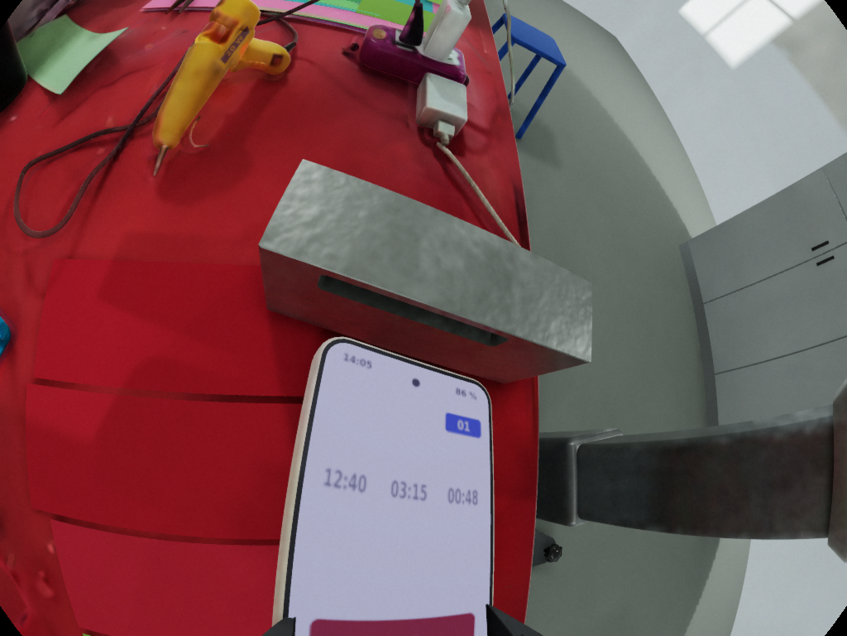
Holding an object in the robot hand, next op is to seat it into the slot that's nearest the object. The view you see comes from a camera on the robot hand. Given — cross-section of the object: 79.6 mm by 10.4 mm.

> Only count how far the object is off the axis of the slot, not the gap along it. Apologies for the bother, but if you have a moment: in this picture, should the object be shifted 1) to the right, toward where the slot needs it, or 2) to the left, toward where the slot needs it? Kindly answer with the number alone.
2
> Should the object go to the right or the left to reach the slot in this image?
The left
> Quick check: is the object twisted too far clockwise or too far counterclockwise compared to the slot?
clockwise
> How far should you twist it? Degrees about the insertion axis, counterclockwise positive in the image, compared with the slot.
+8
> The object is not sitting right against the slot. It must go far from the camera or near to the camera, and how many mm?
Near to the camera, by 7.0 mm.
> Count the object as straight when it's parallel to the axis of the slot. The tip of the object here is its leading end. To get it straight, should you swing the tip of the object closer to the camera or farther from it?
closer
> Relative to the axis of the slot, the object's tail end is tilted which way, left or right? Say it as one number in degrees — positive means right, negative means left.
7
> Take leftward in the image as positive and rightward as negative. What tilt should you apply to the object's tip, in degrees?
-7°
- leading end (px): (411, 363)
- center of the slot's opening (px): (416, 314)
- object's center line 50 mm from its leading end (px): (402, 484)
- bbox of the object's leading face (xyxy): [329, 331, 482, 387]
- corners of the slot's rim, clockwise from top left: (320, 273), (511, 339), (492, 347), (316, 288)
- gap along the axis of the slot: 19.1 mm
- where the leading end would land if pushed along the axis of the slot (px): (420, 321)
